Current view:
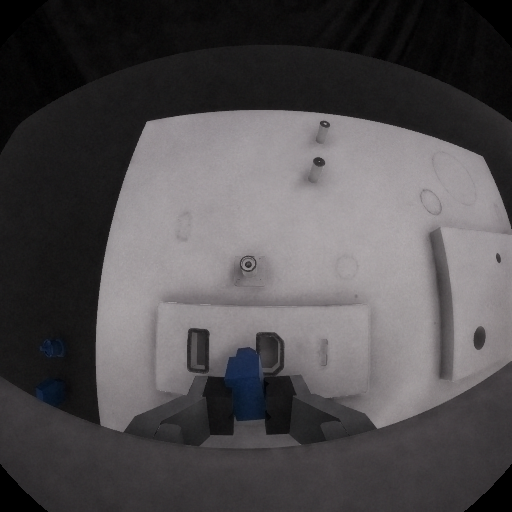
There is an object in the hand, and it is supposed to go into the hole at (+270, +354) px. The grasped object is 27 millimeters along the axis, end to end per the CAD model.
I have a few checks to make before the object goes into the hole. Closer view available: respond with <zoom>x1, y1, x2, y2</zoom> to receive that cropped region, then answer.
<zoom>180, 310, 290, 420</zoom>
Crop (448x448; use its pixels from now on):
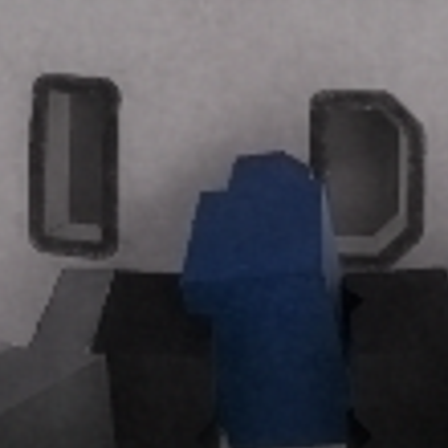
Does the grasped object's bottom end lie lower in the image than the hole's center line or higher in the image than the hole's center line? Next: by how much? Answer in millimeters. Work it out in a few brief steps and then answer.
Leading end at (286, 219), hole at (366, 183)
Gap along the axis ≈ 11.0 mm
Pushed straight in, it lands at (290, 203)
Its miss has a component of 20.2 px down in the image
Scale that way ≈ 7.74 px/mm
Offset = 20.2 / 7.74 = 2.6 mm
So: lower, 2.6 mm
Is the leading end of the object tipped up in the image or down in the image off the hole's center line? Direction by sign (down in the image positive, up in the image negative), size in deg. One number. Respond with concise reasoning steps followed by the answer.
Leading end at (286, 219)
20 mm back along its center line: (273, 324)
If it were straight, that would be at (275, 258)
The difference has a component of 69.6 px down in the image
At about 9.98 px/mm, that's 69.6 / 9.98 = 7.0 mm
Its back end leans asin(7.0 / 20) = 20° that way, so its leading end points up in the image
So: -20
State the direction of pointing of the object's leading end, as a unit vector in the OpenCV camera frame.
[0.04, -0.07, 1.00]
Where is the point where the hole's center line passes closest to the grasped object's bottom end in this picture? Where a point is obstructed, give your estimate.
(370, 197)
